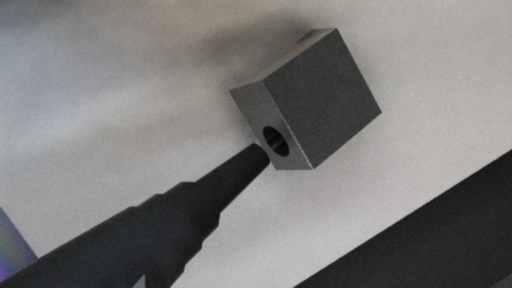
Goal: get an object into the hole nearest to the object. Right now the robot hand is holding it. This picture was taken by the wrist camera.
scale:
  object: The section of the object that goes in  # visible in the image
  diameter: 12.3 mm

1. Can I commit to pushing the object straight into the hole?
Not yet. Move the object 2 mm to the near side. Then slide it straight in.

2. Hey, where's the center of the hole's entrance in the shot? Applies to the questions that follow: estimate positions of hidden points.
(275, 141)

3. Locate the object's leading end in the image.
(260, 154)

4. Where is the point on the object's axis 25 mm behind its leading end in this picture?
(208, 195)

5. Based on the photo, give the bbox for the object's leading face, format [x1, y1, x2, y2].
[250, 142, 270, 165]

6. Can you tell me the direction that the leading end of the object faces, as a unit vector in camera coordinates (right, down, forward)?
[0.71, -0.56, 0.42]

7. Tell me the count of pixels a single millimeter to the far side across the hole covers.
1.2

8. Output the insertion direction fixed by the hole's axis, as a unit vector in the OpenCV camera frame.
[0.72, -0.55, 0.42]

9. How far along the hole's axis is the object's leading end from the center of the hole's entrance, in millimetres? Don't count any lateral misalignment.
7 mm

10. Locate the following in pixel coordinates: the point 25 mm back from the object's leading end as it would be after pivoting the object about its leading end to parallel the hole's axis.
(208, 194)

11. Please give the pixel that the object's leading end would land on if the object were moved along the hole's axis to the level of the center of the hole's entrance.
(274, 143)

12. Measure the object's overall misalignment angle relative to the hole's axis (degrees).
1

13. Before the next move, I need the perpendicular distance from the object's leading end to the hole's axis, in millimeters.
2
